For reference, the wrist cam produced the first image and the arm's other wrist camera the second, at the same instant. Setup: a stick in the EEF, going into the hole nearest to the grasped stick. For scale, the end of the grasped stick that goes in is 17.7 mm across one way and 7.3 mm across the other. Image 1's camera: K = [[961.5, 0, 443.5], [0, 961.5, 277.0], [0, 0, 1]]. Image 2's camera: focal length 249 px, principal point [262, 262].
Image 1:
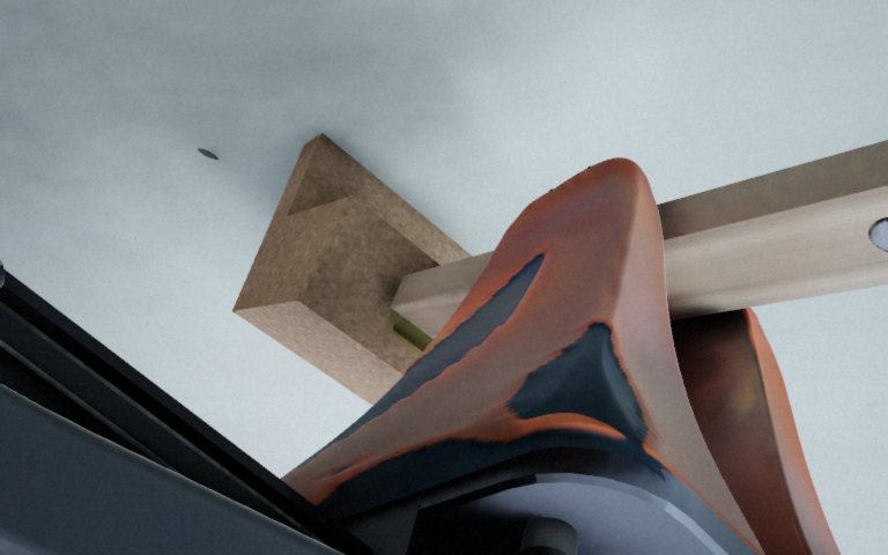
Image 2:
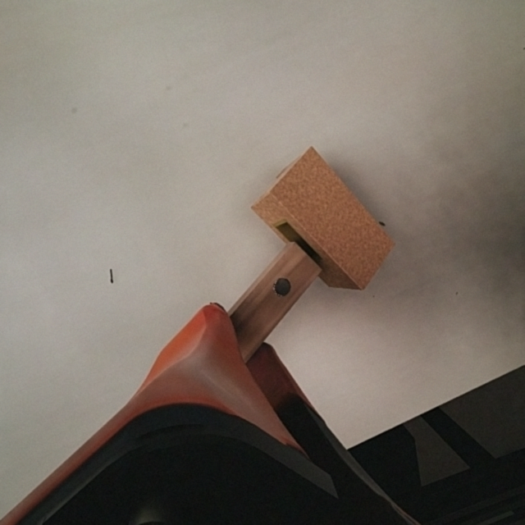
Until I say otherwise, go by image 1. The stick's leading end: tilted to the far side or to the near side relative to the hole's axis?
near side

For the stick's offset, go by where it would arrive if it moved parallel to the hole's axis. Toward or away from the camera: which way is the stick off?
Toward the camera

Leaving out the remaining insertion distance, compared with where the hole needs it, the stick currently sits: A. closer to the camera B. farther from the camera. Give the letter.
A

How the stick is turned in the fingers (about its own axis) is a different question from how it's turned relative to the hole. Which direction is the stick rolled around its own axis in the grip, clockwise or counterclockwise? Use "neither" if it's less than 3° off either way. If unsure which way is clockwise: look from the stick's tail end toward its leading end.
counterclockwise

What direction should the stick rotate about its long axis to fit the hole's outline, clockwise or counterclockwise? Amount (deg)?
0.0°

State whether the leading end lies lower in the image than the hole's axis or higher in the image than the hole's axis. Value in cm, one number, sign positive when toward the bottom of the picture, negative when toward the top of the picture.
-0.36

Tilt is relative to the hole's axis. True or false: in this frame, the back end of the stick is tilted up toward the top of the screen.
True

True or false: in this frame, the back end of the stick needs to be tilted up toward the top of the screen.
False
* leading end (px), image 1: [429, 316]
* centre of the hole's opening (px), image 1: [445, 333]
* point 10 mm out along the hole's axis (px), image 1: [477, 330]
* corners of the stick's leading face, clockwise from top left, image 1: [403, 275], [467, 324], [455, 356], [389, 307]
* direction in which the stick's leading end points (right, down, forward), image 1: [-0.63, 0.17, 0.76]
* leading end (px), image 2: [305, 255]
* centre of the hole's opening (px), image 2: [298, 242]
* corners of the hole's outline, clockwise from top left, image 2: [275, 226], [286, 221], [323, 259], [308, 260]
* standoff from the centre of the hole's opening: 0.19 cm
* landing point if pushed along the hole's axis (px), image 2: [308, 252]
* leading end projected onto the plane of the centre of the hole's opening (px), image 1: [423, 317]

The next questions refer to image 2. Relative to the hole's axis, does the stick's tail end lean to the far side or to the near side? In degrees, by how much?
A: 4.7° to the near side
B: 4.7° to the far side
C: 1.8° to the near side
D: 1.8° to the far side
B
